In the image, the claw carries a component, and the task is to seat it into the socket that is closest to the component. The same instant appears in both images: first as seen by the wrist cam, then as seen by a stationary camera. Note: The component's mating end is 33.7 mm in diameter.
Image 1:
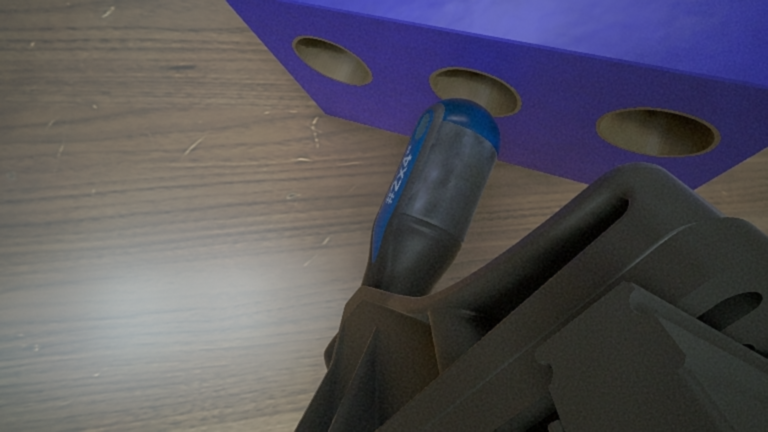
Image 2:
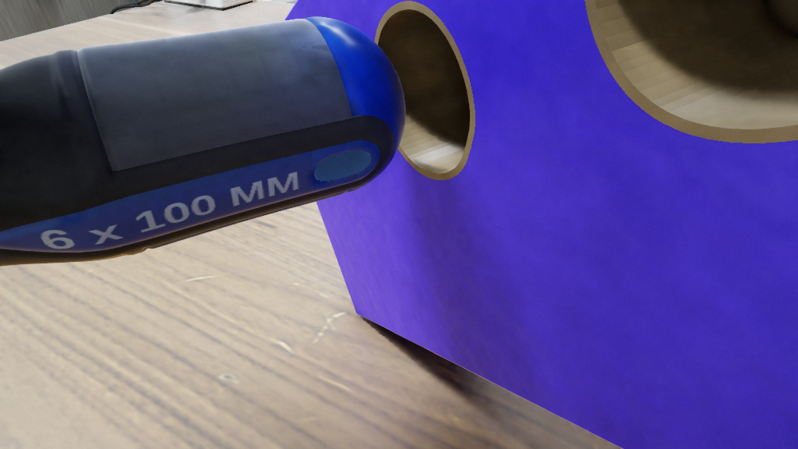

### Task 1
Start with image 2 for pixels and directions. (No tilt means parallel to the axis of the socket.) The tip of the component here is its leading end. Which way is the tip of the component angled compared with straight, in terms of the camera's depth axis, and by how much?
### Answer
Toward the camera, 2°
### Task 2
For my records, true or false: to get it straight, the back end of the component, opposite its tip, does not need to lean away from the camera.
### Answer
True
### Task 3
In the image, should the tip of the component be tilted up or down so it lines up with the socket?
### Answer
up
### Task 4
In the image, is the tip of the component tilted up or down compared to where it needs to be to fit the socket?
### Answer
down
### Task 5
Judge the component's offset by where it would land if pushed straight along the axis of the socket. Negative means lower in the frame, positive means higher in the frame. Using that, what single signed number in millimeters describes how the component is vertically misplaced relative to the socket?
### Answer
+2 mm
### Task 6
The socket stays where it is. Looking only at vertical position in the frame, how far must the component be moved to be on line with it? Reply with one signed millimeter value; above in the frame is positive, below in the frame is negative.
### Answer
-2 mm
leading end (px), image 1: (470, 107)
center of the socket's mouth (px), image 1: (474, 94)
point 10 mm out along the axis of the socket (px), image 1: (465, 116)
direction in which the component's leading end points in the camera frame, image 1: [0.39, -0.91, 0.16]
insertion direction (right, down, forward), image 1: [0.35, -0.93, 0.11]
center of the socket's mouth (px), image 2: (417, 96)
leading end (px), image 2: (390, 95)
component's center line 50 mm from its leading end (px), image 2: (130, 152)
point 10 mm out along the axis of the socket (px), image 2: (378, 108)
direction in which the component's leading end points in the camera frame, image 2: [0.87, -0.30, 0.39]
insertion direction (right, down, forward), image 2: [0.84, -0.36, 0.41]
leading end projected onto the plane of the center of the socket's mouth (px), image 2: (416, 87)
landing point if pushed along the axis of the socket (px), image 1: (475, 92)
